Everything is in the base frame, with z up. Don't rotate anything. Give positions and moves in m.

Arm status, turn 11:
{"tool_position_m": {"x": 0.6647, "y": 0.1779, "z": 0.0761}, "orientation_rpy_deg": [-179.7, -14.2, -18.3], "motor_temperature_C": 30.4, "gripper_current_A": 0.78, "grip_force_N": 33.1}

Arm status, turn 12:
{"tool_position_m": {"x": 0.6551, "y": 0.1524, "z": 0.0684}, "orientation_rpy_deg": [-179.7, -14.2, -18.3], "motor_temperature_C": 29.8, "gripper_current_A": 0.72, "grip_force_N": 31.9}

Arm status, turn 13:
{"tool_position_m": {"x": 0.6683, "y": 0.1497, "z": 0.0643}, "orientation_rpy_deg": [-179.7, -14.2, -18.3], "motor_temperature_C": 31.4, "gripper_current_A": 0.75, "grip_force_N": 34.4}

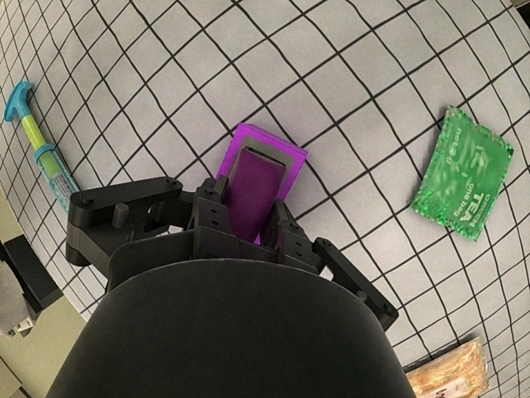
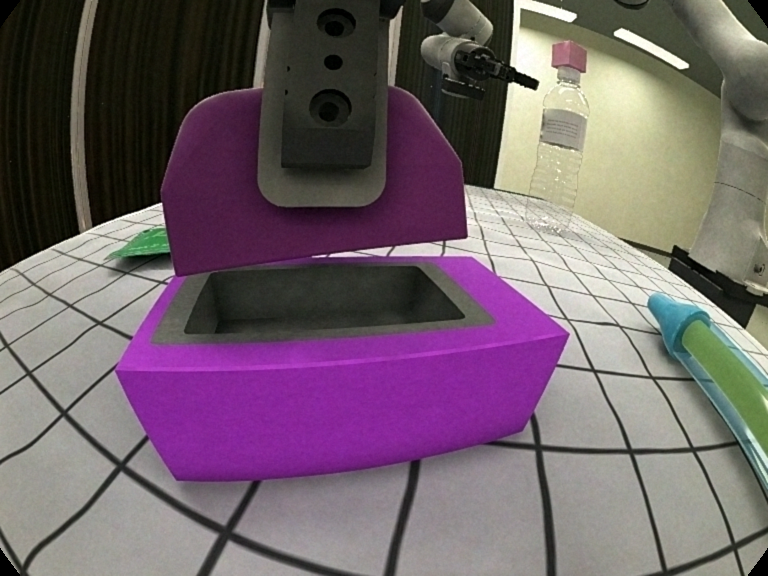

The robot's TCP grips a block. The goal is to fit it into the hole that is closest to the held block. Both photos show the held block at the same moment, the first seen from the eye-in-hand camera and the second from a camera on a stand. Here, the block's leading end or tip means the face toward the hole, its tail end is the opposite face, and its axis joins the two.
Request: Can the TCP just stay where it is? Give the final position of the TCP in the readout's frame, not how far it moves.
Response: {"x": 0.6683, "y": 0.1497, "z": 0.0643}
